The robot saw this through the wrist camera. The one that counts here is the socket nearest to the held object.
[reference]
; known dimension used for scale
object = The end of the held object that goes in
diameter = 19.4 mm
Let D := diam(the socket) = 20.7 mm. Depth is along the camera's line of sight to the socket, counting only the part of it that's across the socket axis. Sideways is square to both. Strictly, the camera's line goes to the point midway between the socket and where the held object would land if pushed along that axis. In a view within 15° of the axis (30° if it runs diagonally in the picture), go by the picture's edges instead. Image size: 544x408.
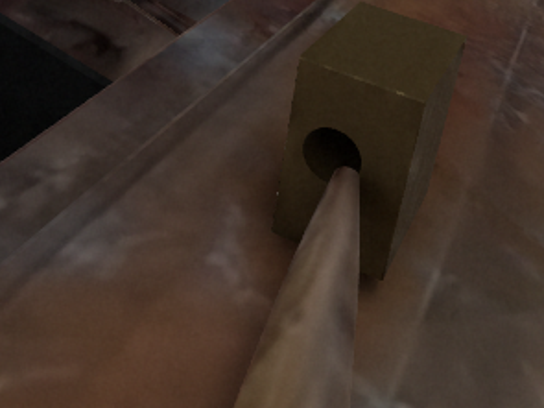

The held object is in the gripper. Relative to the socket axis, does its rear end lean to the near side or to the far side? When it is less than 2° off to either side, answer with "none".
Far side

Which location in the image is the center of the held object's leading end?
(347, 172)

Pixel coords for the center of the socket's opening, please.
(331, 156)

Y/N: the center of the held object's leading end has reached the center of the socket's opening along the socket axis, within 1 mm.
Yes

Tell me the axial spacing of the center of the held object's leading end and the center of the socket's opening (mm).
0.4

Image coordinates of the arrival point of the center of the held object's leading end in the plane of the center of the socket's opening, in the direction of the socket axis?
(348, 171)
